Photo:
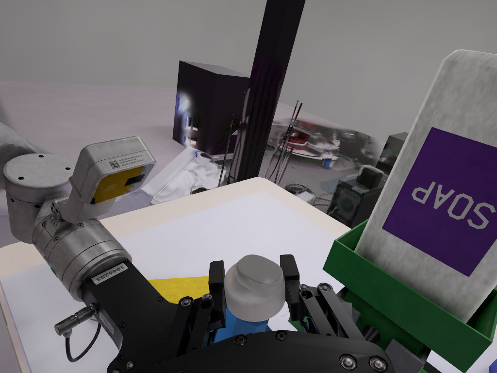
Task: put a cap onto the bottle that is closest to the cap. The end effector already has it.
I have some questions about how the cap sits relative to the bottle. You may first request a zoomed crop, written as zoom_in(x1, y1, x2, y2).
zoom_in(210, 250, 320, 360)
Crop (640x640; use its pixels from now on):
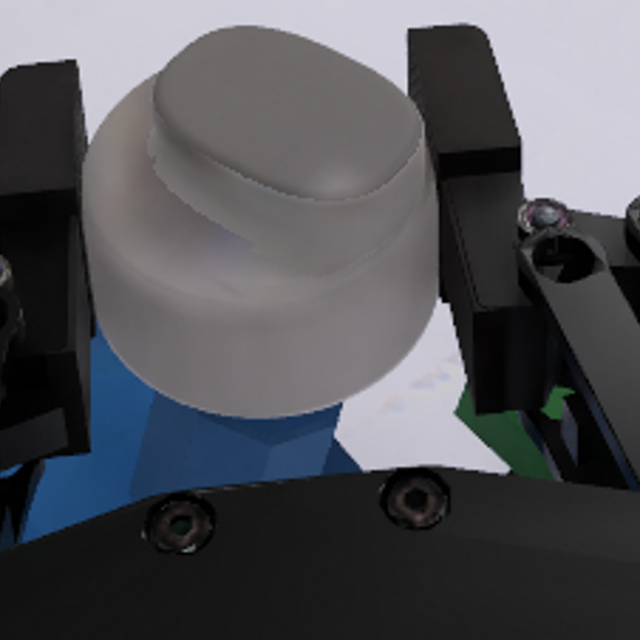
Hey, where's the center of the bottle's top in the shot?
[261, 359]
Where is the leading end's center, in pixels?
[265, 269]
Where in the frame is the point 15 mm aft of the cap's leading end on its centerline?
[256, 154]
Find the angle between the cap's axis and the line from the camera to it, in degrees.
41.6
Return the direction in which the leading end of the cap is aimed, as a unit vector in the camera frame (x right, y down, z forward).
[0.07, 0.88, 0.47]
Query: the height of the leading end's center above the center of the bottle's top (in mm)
5.1
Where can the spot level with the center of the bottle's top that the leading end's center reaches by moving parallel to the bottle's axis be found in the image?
[254, 305]
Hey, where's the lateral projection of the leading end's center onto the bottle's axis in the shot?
[272, 322]
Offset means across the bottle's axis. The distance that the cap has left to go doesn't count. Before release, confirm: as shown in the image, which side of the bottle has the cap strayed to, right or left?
Left
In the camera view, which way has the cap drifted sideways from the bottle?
To the left
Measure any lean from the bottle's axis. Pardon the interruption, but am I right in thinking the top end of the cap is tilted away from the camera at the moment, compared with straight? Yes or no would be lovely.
No
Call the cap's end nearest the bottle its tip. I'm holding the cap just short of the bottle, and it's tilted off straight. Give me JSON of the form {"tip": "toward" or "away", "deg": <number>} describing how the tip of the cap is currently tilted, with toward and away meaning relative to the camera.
{"tip": "away", "deg": 4.9}
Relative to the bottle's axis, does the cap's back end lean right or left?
left
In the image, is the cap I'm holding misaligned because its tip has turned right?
Yes
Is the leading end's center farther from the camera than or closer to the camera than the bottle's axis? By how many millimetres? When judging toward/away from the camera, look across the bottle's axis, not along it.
5.9 mm farther
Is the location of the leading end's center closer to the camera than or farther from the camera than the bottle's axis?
farther
